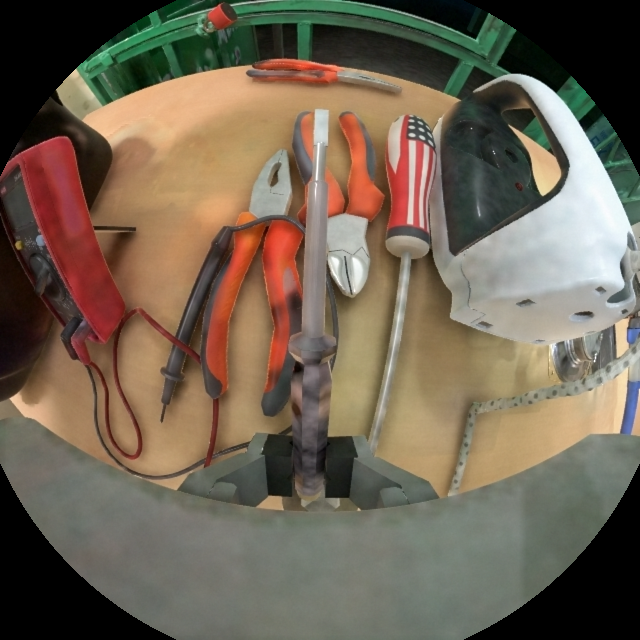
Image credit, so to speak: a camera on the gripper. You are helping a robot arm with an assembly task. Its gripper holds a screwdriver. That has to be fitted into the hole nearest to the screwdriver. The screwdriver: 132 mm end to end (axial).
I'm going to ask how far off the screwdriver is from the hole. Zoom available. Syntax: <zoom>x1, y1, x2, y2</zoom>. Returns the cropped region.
<zoom>240, 410, 370, 540</zoom>
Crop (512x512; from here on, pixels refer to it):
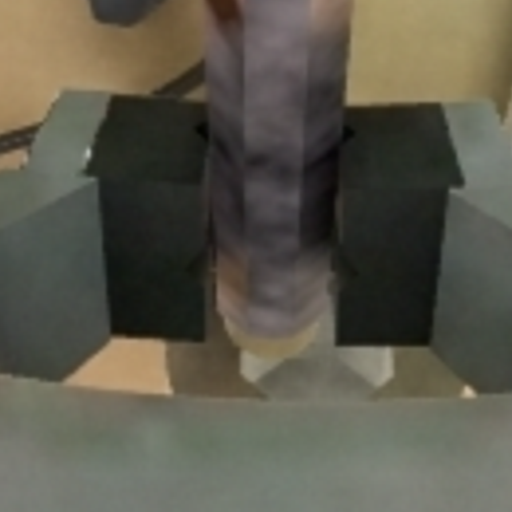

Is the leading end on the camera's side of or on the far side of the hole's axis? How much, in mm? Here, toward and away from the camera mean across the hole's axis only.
far side, 2.6 mm

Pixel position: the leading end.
(271, 325)

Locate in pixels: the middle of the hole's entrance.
(316, 351)

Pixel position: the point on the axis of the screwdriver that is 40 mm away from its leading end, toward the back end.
(277, 88)

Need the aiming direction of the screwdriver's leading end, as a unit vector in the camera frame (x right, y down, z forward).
[-0.04, 0.95, 0.32]

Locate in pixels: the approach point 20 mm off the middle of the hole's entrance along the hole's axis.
(323, 252)

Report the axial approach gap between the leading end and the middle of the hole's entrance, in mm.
1.4 mm

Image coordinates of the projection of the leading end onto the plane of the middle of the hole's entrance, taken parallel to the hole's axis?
(271, 331)

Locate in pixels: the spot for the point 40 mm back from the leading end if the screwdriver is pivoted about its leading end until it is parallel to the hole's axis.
(272, 79)
